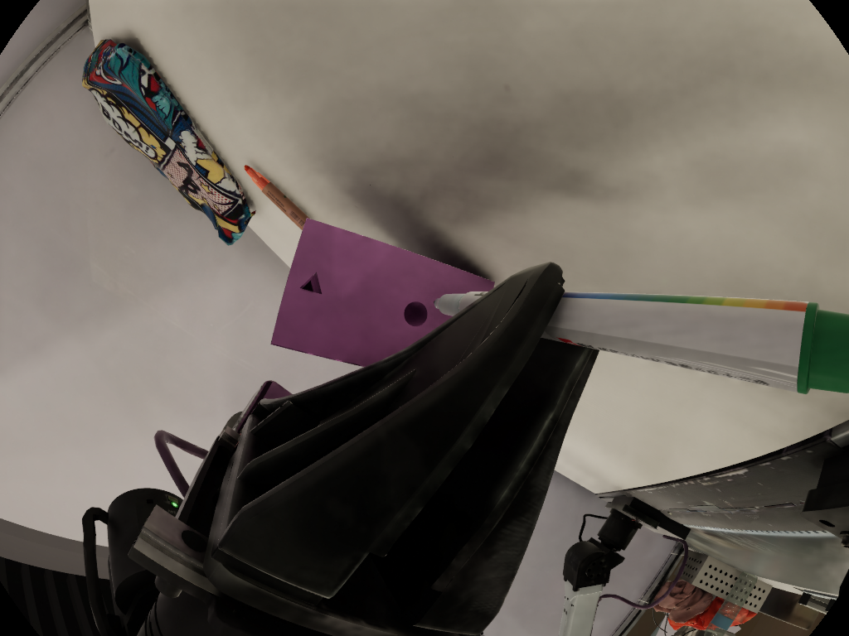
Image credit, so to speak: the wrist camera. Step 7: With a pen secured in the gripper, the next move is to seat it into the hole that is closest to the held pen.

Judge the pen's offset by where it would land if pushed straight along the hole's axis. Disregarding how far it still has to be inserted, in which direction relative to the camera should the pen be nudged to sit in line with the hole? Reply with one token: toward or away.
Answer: toward

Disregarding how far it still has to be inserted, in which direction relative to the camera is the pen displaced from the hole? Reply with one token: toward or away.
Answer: away

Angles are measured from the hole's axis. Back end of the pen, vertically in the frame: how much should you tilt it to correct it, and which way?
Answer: 3°, up

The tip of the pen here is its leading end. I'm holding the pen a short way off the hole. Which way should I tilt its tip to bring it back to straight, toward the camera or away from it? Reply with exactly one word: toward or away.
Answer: toward

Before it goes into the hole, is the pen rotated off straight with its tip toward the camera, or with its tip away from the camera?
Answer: It's rotated with its tip away from the camera.
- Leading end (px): (435, 303)
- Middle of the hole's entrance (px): (415, 314)
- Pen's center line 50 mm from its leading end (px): (499, 309)
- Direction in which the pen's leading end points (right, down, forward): [-0.33, -0.08, 0.94]
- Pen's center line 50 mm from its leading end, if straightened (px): (508, 299)
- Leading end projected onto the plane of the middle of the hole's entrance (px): (429, 303)
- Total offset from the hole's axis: 8 mm
